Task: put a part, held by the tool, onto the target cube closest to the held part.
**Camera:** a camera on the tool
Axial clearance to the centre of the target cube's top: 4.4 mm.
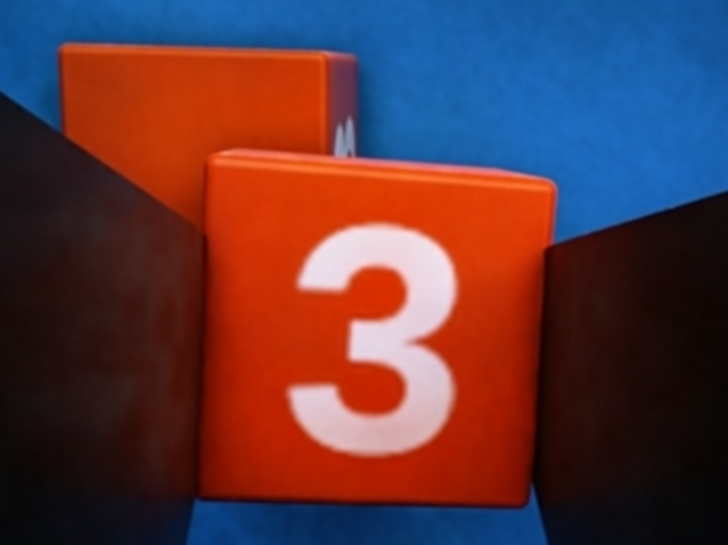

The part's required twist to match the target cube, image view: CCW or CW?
CCW
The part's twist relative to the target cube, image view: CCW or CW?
CW
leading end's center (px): (361, 293)
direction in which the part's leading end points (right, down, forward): [-0.17, -0.16, 0.97]
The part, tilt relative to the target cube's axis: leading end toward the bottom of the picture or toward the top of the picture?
down
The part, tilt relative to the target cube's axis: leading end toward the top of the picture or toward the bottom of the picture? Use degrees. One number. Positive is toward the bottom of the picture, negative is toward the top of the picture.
3
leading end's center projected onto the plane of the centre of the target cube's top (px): (365, 286)
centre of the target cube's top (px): (195, 183)
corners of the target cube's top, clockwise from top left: (53, 42), (328, 50), (329, 317), (67, 310)
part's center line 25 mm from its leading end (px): (372, 332)
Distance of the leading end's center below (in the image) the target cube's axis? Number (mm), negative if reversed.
11.8
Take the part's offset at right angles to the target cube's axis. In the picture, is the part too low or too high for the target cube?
It's too low in the picture.
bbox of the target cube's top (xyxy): [53, 42, 329, 317]
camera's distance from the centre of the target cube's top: 13.4 cm
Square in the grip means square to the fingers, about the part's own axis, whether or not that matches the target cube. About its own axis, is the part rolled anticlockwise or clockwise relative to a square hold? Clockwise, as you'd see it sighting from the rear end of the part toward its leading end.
clockwise
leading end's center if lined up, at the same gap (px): (184, 187)
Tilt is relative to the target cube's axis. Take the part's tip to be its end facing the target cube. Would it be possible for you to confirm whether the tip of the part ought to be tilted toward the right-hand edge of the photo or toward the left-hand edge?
It ought to be tilted toward the right-hand edge.
